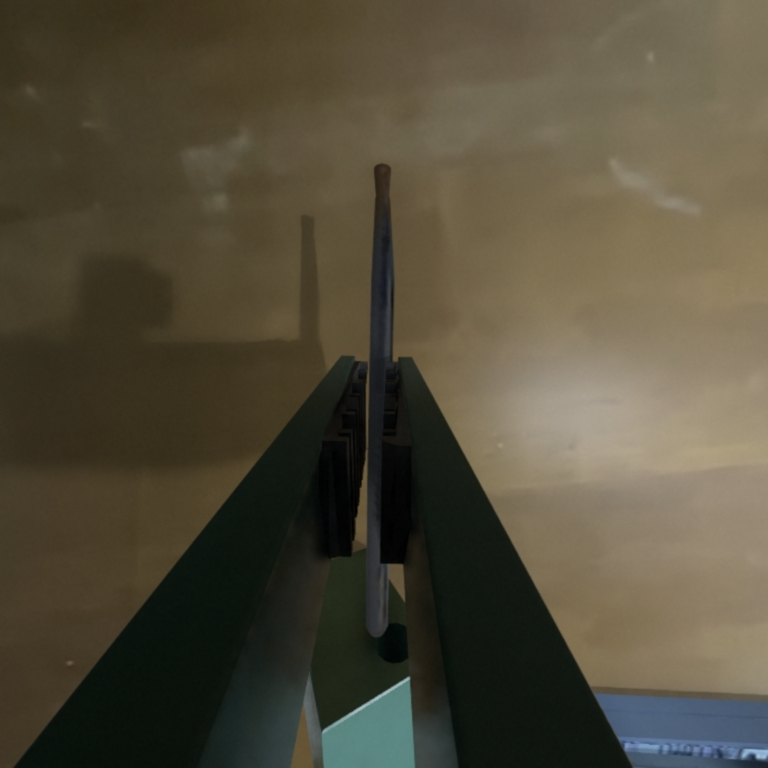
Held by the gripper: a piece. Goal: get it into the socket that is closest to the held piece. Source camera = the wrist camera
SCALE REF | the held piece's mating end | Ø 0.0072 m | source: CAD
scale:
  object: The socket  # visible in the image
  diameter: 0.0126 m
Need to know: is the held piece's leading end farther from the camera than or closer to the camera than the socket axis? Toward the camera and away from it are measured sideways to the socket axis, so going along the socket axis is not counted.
Farther
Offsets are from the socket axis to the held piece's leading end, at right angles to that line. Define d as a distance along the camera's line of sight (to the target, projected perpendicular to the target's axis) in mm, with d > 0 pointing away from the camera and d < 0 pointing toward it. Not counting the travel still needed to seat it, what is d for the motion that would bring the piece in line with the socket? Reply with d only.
-2.7
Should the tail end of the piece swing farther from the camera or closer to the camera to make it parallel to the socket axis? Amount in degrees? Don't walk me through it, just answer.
0 degrees
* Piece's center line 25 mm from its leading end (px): (377, 556)
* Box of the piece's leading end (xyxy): [366, 620, 386, 639]
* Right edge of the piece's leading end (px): (386, 629)
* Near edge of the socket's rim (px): (396, 663)
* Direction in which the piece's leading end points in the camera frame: [-0.01, 1.00, 0.07]
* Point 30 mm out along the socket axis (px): (390, 551)
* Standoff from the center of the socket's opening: 0.18 cm
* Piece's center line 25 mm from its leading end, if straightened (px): (373, 556)
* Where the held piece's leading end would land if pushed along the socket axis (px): (376, 634)
